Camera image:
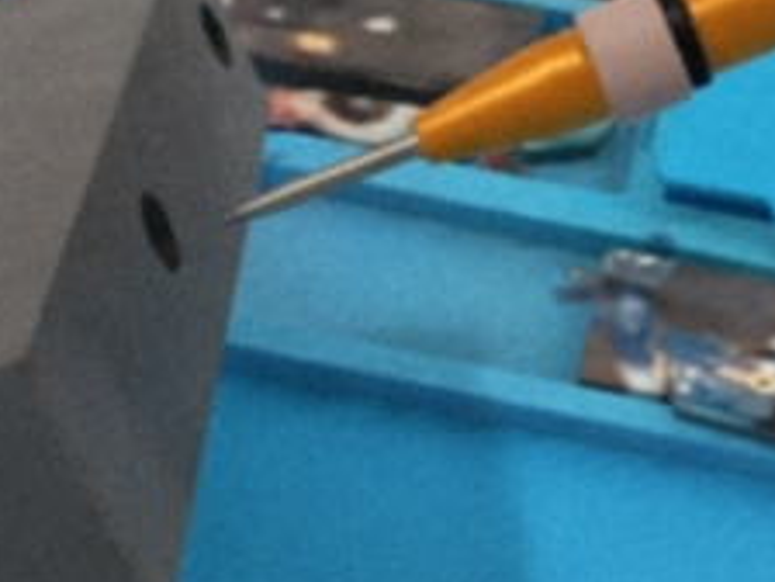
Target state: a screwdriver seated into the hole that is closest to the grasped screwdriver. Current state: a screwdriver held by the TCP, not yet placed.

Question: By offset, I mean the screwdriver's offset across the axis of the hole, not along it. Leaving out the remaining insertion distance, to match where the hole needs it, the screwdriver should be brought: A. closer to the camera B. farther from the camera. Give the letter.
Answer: A
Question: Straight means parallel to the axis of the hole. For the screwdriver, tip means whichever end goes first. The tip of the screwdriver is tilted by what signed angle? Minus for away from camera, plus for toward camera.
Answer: +6°
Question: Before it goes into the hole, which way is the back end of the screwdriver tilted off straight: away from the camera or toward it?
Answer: The back end is tilted 6° away from the camera.
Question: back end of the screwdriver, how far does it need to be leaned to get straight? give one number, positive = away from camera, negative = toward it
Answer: -6°
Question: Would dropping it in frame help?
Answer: No
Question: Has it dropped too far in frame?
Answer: Yes
